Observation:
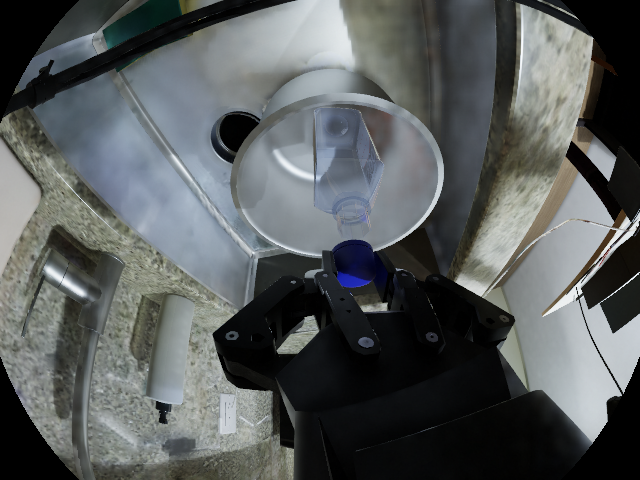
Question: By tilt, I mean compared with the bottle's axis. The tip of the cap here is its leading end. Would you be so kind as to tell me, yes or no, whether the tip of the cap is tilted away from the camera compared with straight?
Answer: Yes

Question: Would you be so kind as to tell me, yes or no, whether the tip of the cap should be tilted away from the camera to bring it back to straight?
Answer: No

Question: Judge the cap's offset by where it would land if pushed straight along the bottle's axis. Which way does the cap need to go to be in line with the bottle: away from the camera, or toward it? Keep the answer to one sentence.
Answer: It needs to go toward the camera.

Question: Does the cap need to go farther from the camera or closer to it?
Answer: Closer to the camera, by 7.9 mm.

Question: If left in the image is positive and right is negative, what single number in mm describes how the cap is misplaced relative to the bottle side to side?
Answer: +4.7 mm

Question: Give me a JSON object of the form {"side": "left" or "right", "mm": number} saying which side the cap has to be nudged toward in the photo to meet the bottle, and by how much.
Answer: {"side": "right", "mm": 4.7}
